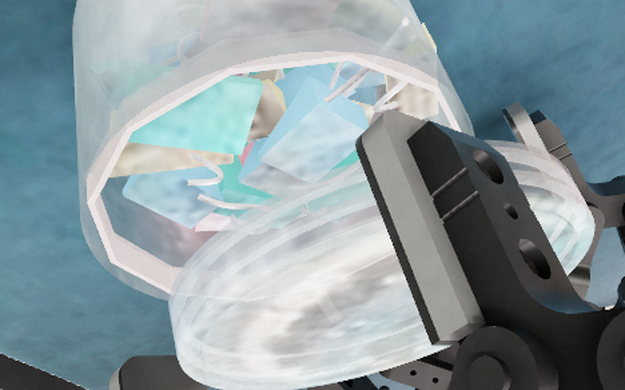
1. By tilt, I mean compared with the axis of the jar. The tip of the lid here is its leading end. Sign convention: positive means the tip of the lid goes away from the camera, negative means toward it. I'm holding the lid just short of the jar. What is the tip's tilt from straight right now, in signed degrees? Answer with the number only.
-6.2

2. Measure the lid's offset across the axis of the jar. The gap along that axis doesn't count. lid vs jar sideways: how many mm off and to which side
16.2 mm, right

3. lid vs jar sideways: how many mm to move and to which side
16.2 mm, left

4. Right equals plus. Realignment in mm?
-16.2 mm

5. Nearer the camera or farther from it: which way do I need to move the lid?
Nearer the camera.

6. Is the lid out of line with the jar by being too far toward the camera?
No

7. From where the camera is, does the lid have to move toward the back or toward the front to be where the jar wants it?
front
